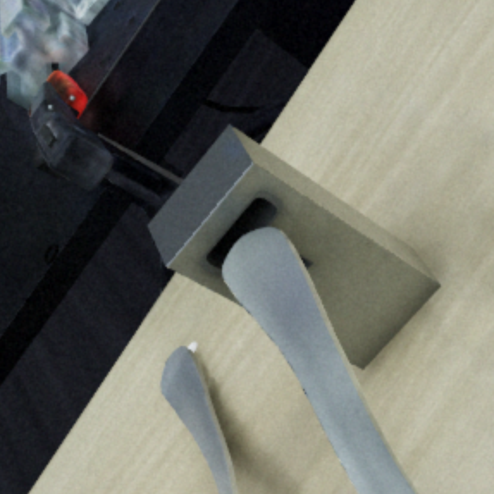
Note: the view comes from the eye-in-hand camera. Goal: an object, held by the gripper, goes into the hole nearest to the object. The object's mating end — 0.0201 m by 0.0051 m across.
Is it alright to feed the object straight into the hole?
Not yet. Swing the object's back end 3° nearer to the camera, pivoting on its leading end. Twist it 14° anticlockwise, as seen from its back end. Then push it straight in.
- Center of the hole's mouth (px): (242, 234)
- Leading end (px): (244, 239)
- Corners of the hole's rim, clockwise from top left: (258, 194), (281, 209), (226, 273), (202, 260)
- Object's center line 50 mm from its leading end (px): (314, 358)
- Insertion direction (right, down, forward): [-0.38, -0.61, 0.70]
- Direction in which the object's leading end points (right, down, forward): [-0.41, -0.63, 0.66]
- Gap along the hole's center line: 3 mm
